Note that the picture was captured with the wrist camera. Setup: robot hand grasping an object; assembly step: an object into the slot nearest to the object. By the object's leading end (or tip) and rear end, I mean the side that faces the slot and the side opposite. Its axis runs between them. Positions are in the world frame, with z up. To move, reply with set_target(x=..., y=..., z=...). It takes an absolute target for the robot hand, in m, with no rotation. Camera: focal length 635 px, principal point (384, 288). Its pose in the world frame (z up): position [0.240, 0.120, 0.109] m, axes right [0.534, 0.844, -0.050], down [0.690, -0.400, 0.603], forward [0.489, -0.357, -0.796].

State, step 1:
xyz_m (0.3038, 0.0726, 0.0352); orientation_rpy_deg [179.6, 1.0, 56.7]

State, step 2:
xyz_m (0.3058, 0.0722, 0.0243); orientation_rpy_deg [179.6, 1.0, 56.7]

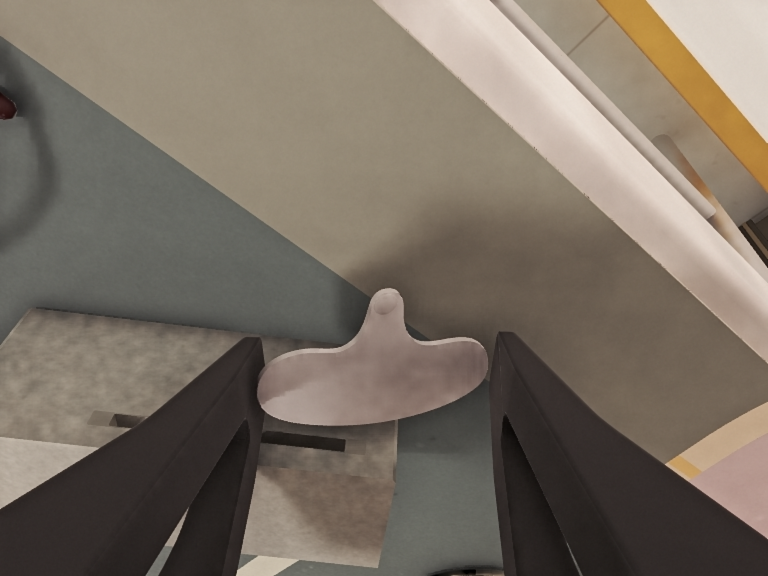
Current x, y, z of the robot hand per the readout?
(0.3058, 0.0722, 0.0243)
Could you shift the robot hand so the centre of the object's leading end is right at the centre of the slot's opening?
set_target(x=0.2956, y=0.0459, z=0.0237)
